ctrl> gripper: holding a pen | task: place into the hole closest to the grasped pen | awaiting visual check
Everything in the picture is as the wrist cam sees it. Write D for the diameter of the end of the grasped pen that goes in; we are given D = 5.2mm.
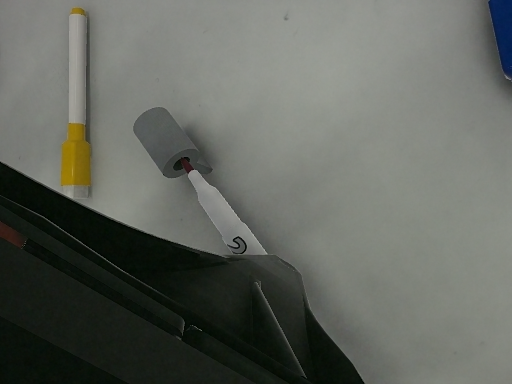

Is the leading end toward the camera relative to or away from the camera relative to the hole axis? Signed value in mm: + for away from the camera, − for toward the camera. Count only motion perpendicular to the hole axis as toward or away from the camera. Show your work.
Leading end at (181, 157), hole at (181, 163)
Gap along the axis ≈ 0.5 mm
Pushed straight in, it lands at (180, 156)
Its miss has a component of 6.4 px toward the camera
Scale that way ≈ 1.25 px/mm
Offset = 6.4 / 1.25 = 5.1 mm
Final answer: -5.1
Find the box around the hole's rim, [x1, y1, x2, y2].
[173, 156, 189, 170]
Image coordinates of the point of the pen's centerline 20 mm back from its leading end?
(206, 192)
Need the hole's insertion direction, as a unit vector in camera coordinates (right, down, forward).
[-0.57, -0.72, 0.39]
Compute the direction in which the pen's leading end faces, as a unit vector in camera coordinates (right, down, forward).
[-0.56, -0.73, 0.39]
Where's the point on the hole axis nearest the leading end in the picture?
(182, 164)
